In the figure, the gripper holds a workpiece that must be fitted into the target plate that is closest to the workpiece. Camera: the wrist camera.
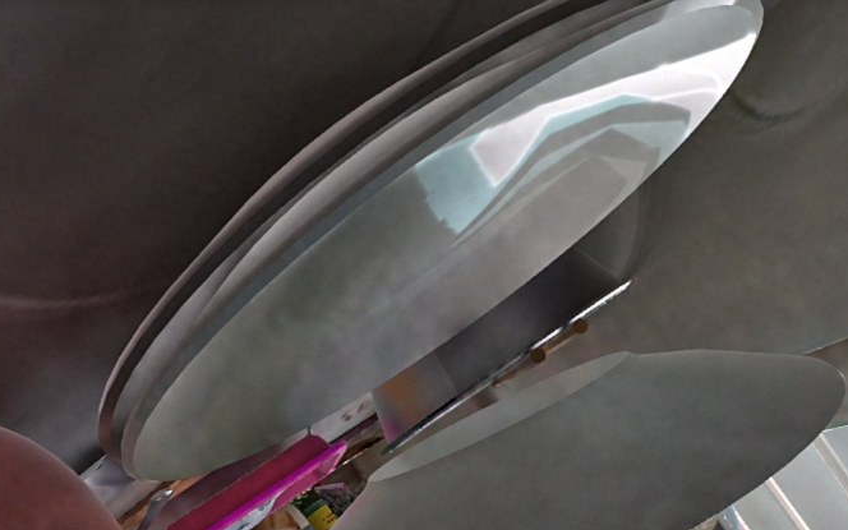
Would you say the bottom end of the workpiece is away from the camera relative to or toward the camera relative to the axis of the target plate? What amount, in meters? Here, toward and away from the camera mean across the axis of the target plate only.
0.0323 m away

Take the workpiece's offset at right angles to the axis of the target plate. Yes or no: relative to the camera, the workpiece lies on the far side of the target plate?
Yes

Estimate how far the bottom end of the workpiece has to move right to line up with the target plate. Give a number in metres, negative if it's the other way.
0.0062

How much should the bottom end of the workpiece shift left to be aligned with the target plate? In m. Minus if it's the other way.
-0.0062

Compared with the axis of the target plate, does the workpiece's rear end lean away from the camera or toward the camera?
away

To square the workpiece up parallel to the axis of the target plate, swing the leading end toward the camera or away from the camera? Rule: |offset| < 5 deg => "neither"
neither
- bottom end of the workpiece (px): [492, 415]
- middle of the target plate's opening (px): [435, 302]
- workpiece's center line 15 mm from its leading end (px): [510, 451]
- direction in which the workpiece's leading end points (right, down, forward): [-0.45, -0.89, -0.02]
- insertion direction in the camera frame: [-0.57, -0.82, 0.05]
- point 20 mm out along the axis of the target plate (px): [471, 353]
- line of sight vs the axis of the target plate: 79 deg
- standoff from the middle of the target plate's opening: 0.0411 m
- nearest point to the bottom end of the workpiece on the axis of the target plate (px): [510, 408]
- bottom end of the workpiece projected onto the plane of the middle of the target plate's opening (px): [430, 325]
